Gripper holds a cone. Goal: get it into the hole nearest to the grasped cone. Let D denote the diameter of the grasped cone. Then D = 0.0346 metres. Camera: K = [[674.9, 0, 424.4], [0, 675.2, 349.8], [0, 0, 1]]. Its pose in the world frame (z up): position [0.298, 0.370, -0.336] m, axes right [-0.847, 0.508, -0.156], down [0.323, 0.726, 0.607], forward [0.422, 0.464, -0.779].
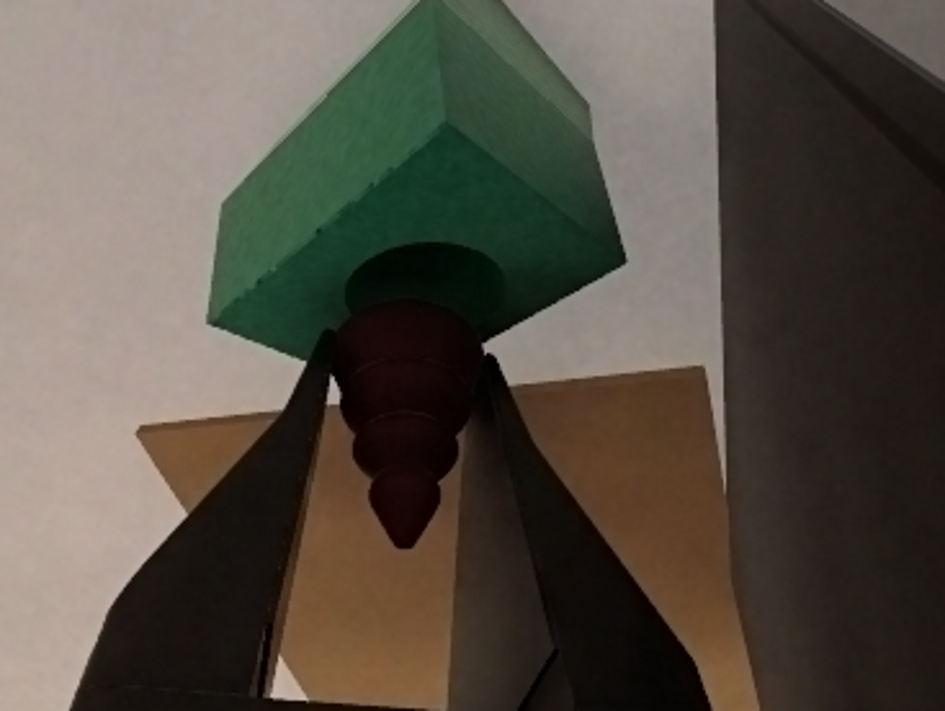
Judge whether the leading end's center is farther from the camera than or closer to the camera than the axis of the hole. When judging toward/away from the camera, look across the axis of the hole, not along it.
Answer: Farther
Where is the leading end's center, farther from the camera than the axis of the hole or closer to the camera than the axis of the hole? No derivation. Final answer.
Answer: Farther
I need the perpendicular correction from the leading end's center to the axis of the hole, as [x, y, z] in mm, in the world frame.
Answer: [-9.7, -6.2, 2.8]
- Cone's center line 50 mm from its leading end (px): (404, 538)
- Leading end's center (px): (407, 340)
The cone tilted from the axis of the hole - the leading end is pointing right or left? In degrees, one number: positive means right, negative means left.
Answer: +3
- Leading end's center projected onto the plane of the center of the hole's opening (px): (406, 324)
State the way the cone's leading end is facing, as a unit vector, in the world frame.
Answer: [0.07, -0.20, -0.98]
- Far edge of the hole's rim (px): (427, 339)
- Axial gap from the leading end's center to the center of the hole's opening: 4 mm
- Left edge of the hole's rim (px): (344, 301)
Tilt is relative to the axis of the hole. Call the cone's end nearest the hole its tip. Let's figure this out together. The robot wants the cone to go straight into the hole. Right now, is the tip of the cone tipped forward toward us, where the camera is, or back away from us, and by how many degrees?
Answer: Back away from us, 13 degrees.
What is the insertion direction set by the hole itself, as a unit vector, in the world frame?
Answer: [0.00, -0.41, -0.91]
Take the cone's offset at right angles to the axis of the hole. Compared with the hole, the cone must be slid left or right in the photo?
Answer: Right
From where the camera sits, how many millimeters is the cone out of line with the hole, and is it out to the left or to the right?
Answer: 5 mm, to the left
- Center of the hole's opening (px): (425, 295)
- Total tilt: 13 degrees
